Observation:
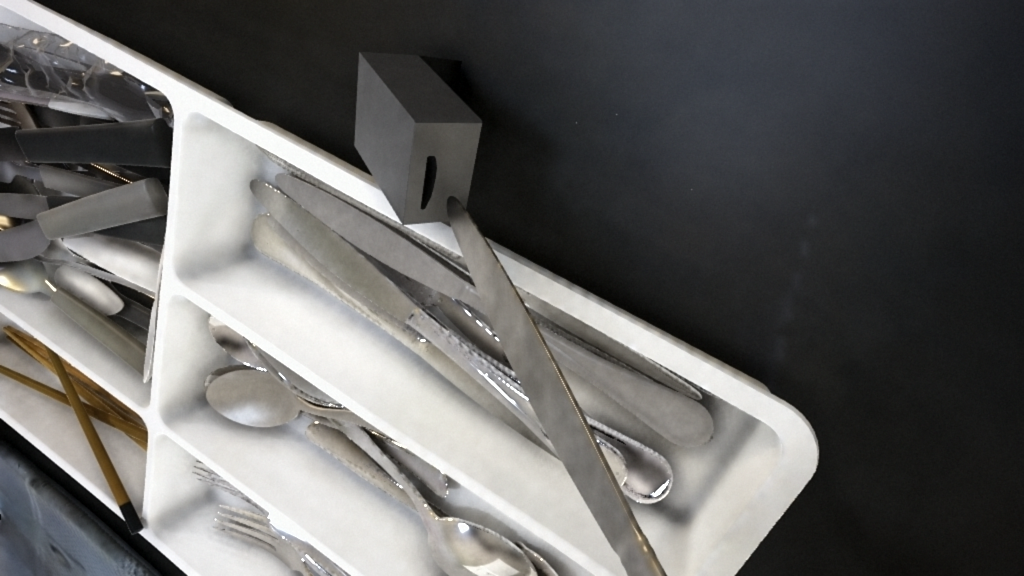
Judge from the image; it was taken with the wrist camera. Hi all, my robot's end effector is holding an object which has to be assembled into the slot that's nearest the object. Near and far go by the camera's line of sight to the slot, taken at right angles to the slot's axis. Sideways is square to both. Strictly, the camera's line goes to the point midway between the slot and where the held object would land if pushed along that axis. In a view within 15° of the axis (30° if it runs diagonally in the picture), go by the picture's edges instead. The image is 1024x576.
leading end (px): (448, 200)
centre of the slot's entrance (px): (429, 183)
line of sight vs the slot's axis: 37 degrees
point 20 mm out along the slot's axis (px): (454, 218)
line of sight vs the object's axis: 38 degrees
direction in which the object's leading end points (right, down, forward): [-0.37, -0.65, 0.66]
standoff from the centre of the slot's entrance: 2.4 mm
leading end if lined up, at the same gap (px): (432, 187)
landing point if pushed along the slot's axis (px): (445, 197)
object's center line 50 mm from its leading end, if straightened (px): (522, 302)
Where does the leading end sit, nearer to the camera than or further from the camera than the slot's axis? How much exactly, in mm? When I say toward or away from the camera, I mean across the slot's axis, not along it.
further, 7.8 mm
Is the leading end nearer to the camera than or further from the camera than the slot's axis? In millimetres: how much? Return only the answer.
further, 7.8 mm
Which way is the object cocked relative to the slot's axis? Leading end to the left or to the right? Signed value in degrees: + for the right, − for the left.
5
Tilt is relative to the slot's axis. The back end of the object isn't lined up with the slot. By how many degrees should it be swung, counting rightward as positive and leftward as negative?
+5°
